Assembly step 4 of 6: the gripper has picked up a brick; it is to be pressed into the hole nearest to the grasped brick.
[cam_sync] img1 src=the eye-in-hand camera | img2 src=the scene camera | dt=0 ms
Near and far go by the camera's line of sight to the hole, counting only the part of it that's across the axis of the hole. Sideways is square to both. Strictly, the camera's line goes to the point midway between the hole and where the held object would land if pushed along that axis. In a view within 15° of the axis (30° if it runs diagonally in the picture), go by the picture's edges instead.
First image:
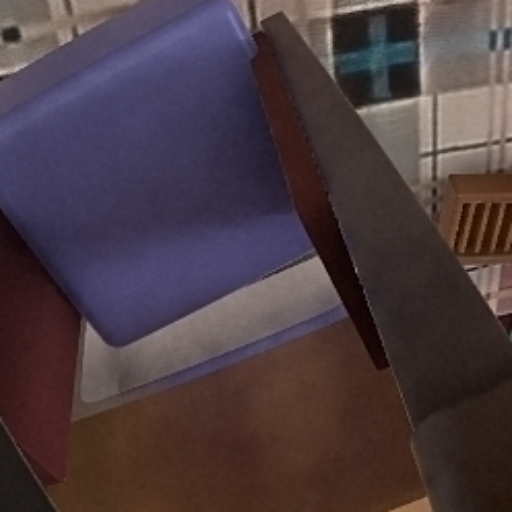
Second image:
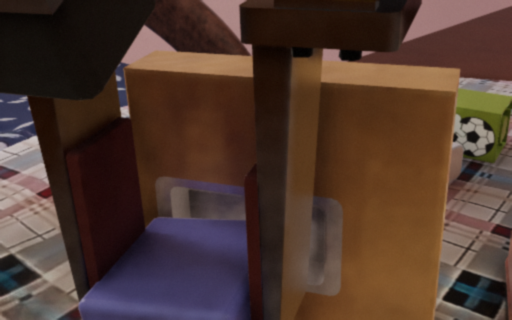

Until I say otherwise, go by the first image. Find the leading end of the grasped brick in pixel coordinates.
[216, 264]
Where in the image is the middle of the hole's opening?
[202, 302]
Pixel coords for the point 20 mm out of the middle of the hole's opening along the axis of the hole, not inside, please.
[141, 211]
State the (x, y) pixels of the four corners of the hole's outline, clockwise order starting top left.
[88, 300], [315, 201], [351, 300], [79, 407]
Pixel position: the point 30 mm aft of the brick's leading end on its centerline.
[121, 108]
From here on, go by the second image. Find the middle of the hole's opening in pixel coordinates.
[245, 235]
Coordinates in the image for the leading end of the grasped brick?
[224, 247]
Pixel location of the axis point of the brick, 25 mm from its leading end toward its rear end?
[184, 304]
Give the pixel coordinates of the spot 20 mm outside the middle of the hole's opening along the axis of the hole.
[218, 276]
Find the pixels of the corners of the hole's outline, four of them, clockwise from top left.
[169, 185], [325, 206], [324, 287], [177, 261]
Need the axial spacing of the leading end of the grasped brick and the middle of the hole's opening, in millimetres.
4 mm
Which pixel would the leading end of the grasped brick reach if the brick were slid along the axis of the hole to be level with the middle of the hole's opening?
[230, 238]
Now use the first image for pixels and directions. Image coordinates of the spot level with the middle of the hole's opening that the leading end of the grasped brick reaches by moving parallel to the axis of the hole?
[229, 283]
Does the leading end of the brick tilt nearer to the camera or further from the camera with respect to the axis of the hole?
Nearer
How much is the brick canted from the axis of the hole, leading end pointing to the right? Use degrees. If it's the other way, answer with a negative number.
-1
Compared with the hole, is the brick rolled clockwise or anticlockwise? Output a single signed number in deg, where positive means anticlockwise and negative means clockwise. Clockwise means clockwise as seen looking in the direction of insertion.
+7
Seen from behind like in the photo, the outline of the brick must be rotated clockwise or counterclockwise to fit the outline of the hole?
clockwise
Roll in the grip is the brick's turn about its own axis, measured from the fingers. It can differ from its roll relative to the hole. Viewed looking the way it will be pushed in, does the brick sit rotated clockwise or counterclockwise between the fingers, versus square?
counterclockwise
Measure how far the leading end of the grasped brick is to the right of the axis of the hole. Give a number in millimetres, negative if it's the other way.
+5
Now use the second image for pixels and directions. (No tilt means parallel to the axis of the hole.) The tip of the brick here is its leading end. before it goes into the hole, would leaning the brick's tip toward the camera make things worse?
yes
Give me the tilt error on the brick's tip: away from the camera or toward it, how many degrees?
Toward the camera, 2°
